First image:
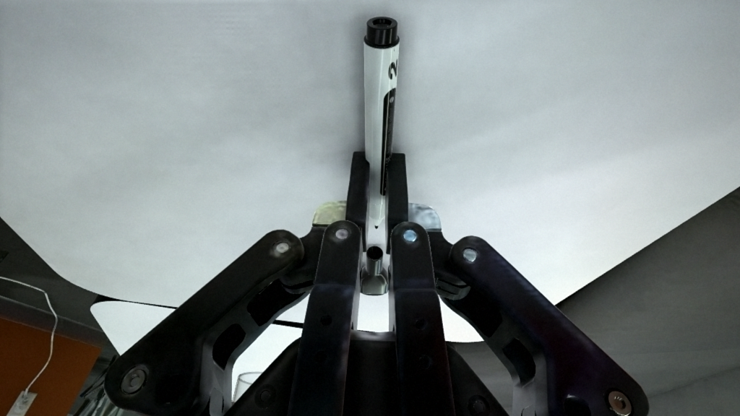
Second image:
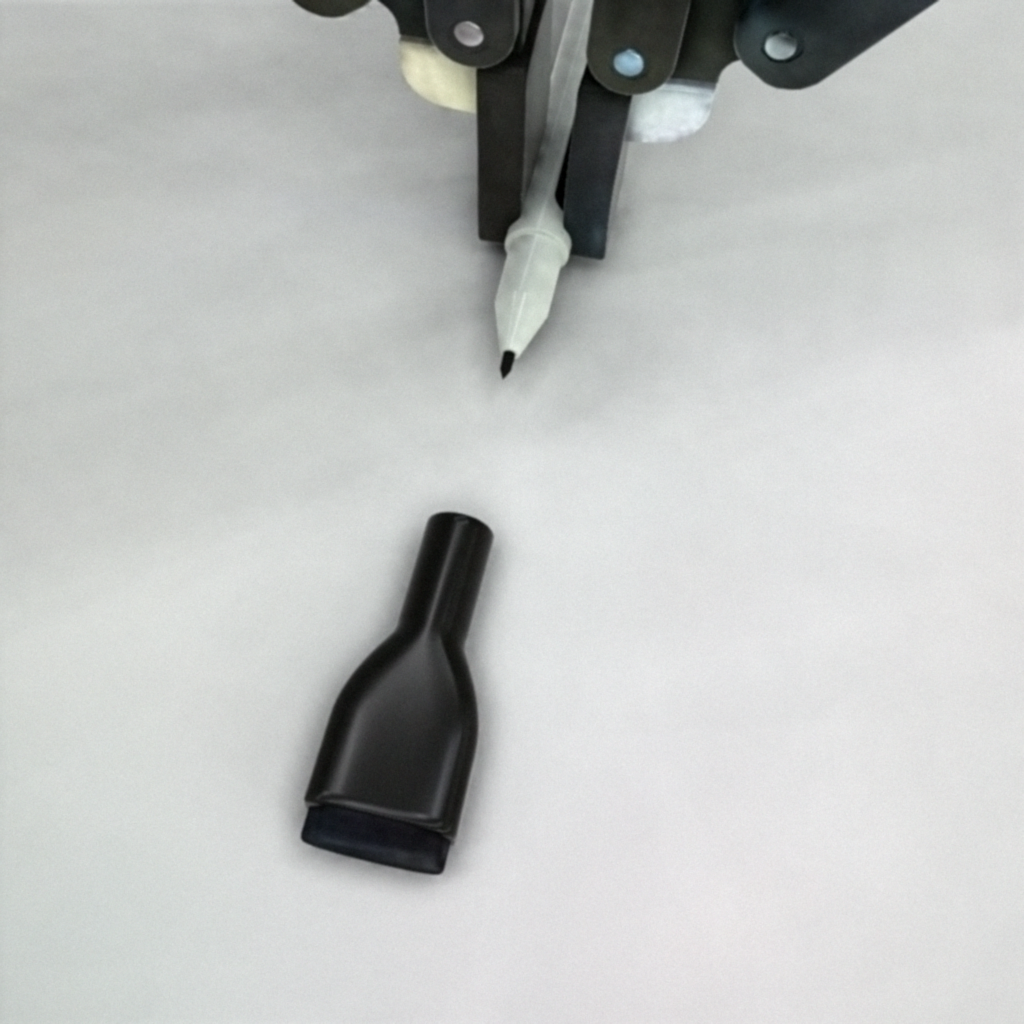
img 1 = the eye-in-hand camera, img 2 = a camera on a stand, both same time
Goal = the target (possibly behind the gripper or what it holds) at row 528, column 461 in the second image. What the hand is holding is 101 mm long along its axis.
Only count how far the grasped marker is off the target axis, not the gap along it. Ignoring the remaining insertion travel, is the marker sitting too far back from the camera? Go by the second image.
No.
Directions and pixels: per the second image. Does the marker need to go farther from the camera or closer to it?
Farther from the camera, by 1.9 mm.
